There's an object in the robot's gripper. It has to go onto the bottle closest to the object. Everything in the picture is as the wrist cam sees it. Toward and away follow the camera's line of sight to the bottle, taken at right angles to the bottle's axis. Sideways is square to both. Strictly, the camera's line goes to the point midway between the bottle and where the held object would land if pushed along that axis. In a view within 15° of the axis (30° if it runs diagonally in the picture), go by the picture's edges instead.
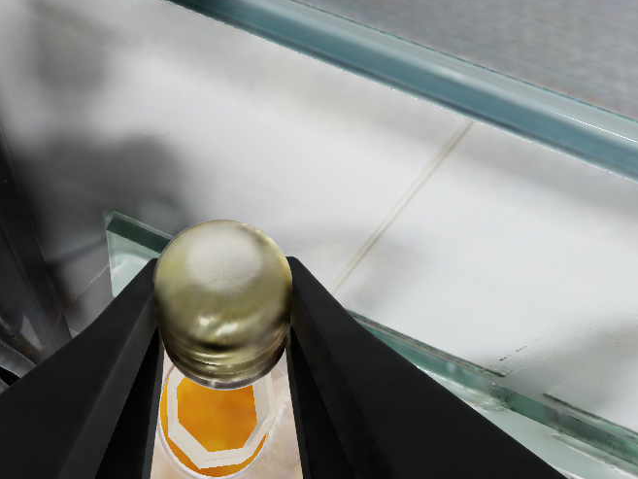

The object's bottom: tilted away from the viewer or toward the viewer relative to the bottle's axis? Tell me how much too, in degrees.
1° toward
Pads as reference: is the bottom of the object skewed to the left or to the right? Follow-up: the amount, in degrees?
0°
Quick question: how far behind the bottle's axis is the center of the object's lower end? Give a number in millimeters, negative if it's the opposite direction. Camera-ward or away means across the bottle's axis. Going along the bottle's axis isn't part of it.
12
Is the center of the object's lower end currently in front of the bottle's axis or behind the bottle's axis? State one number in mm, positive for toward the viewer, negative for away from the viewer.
-12
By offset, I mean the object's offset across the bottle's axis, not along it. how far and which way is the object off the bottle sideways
6 mm left
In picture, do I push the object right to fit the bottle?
Yes
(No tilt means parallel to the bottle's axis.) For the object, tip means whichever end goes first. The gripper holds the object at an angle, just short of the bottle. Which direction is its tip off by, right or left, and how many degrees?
Right, 9 degrees
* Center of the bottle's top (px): (223, 392)
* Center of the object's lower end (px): (224, 318)
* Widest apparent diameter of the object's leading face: 131 px
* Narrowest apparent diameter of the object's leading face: 129 px
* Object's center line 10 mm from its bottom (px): (224, 297)
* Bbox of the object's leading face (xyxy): [160, 259, 289, 389]
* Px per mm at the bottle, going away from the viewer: 5.3
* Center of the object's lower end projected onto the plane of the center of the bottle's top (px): (222, 324)
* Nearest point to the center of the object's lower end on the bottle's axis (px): (225, 388)
